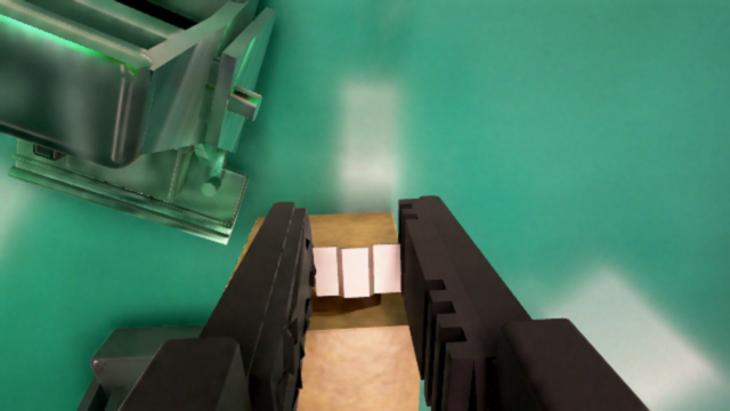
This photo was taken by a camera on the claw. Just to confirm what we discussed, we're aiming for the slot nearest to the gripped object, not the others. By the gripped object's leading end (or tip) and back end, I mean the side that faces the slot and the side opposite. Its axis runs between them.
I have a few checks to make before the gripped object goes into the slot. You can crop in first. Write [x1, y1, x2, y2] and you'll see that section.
[220, 121, 510, 411]
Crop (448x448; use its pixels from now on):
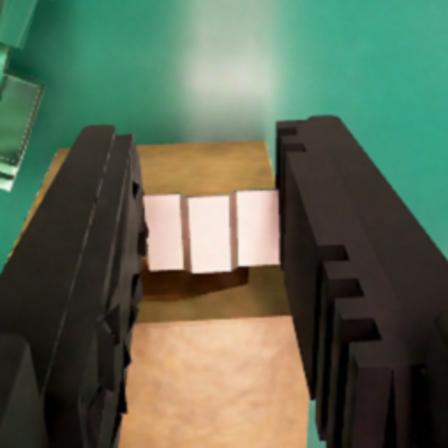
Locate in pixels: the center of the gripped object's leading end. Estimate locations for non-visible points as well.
(217, 264)
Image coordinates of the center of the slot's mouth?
(164, 278)
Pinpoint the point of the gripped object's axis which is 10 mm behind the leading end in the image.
(214, 191)
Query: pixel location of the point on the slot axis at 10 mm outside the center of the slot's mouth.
(159, 212)
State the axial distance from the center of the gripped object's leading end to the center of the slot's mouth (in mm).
4 mm
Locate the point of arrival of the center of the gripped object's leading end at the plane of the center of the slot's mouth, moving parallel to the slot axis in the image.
(218, 292)
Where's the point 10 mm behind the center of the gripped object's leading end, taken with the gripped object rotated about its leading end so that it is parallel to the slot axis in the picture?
(215, 192)
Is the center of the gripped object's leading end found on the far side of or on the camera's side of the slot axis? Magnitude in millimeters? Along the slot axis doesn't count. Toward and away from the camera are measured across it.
camera's side, 4 mm
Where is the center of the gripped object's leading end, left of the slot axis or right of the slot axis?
right
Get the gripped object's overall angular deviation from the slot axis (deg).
1.9 degrees
